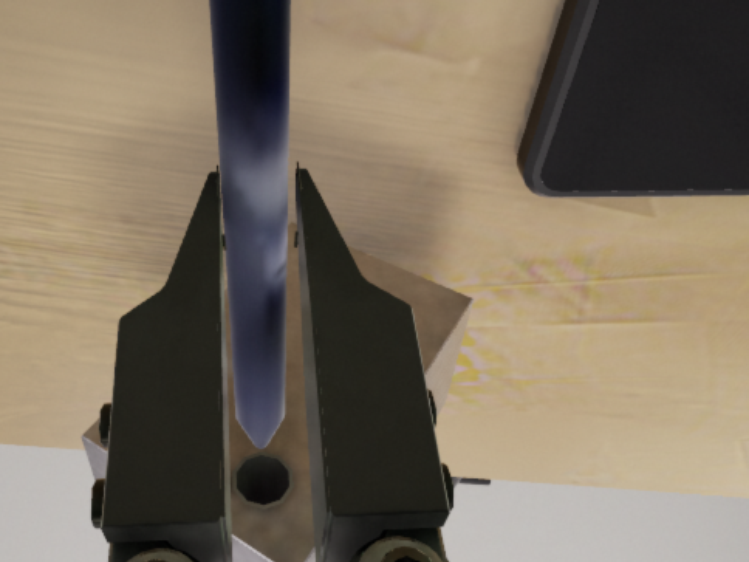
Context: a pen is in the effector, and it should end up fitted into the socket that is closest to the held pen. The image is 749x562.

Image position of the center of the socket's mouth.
(262, 479)
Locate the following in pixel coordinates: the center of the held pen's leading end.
(260, 442)
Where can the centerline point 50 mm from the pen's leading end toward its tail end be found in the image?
(257, 290)
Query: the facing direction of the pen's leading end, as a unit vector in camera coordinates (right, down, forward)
[0.02, 0.73, 0.68]
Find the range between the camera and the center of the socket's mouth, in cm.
17.7 cm
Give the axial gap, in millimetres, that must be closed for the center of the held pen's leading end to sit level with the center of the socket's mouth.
6.7 mm
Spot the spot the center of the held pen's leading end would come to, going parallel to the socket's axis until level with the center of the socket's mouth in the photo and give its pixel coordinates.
(261, 458)
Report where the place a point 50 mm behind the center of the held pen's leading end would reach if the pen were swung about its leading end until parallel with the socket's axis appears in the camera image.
(258, 291)
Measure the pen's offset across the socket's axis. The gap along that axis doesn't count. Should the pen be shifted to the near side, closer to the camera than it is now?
Yes
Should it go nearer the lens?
Yes
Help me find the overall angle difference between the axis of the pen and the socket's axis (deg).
0°
